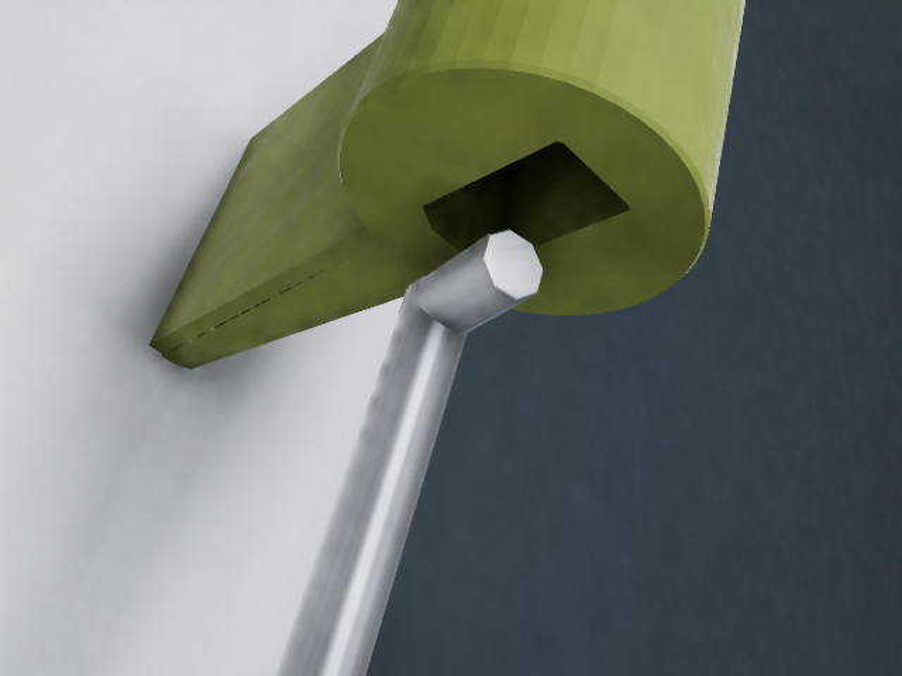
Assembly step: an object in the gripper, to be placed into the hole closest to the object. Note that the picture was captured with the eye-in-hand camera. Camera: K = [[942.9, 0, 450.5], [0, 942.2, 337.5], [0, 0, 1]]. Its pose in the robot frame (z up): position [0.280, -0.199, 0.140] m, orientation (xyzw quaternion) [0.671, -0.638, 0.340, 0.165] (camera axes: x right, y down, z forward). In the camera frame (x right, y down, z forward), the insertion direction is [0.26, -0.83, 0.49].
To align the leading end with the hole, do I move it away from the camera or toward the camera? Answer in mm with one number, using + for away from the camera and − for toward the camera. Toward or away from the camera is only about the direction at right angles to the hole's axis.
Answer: -6

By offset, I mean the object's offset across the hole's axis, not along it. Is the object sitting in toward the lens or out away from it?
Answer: out

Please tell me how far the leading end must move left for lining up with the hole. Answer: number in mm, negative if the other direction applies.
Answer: -3

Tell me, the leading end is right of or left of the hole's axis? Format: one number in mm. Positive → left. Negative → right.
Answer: +3

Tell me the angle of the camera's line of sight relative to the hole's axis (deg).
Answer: 52

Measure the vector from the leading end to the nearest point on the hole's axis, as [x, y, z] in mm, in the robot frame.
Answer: [0.5, 1.1, 6.0]

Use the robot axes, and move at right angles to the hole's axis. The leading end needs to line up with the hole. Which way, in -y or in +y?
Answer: +y

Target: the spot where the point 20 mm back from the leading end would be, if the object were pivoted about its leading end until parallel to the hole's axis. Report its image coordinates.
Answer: (421, 434)

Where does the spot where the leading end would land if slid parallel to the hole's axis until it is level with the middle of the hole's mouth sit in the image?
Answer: (483, 234)

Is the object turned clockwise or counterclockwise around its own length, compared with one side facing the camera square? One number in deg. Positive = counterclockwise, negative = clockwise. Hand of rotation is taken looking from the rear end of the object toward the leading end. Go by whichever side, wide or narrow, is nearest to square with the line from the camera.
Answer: -25

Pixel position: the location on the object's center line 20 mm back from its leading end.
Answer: (421, 435)

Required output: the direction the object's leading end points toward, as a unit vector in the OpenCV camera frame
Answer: [0.26, -0.83, 0.49]

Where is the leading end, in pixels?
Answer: (473, 266)

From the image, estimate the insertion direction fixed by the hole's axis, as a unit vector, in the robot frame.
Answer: [0.92, -0.40, 0.00]

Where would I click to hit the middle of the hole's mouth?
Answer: (515, 210)

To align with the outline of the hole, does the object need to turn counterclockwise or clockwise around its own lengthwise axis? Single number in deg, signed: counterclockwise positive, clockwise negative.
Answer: -10

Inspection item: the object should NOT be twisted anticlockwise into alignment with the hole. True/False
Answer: True
